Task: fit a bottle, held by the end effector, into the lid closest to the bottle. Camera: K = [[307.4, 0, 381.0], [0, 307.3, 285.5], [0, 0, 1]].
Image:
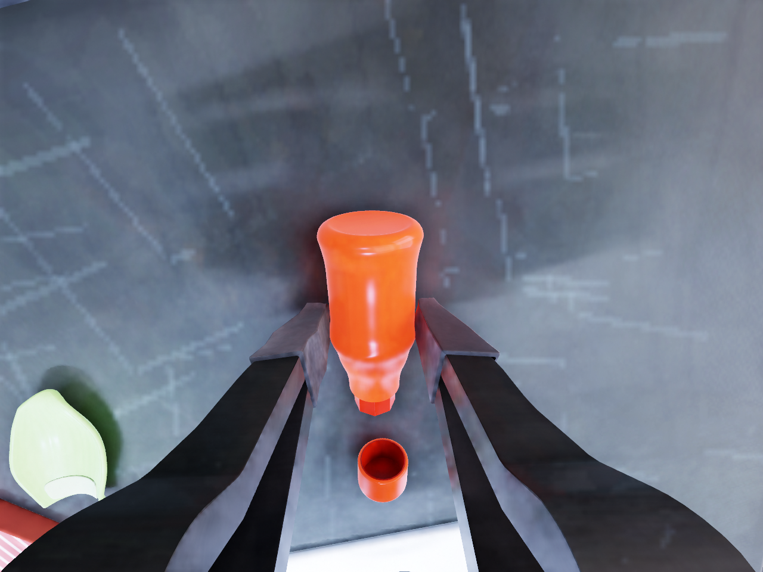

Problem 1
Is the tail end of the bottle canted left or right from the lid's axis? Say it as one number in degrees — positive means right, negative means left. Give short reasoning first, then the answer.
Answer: Leading end at (374, 399)
50 mm back along its center line: (372, 288)
If it were straight, that would be at (376, 281)
The difference has a component of 3.6 px left
At about 3.08 px/mm, that's 3.6 / 3.08 = 1.2 mm
Its tail end leans asin(1.2 / 50) = 1° that way, so its leading end points right
=> -1
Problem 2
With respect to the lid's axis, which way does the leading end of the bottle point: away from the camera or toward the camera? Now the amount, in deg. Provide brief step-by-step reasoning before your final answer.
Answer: Leading end at (374, 399)
50 mm back along its center line: (372, 288)
If it were straight, that would be at (376, 281)
The difference has a component of 6.0 px toward the camera
At about 1.18 px/mm, that's 6.0 / 1.18 = 5.1 mm
Its tail end leans asin(5.1 / 50) = 6° that way, so its leading end points away from the camera
=> Away, 6°
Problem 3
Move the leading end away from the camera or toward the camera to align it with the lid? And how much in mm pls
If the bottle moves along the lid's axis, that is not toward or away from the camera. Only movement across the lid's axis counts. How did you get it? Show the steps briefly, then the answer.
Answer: Leading end at (374, 399), lid at (382, 458)
Gap along the axis ≈ 23.9 mm
Pushed straight in, it lands at (374, 443)
Its miss has a component of 15.2 px away from the camera
Scale that way ≈ 2.12 px/mm
Offset = 15.2 / 2.12 = 7.2 mm
=> Toward, 7.2 mm
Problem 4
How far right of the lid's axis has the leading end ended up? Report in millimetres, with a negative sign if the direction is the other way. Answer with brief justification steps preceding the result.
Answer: Leading end at (374, 399), lid at (382, 458)
Gap along the axis ≈ 23.9 mm
Pushed straight in, it lands at (374, 443)
Its miss has a component of 8.7 px left
Scale that way ≈ 2.42 px/mm
Offset = 8.7 / 2.42 = 3.6 mm
=> -3.6
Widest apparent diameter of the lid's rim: 43 px
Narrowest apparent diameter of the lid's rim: 38 px
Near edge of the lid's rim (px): (382, 479)
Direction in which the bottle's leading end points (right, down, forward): [0.01, 0.88, 0.48]
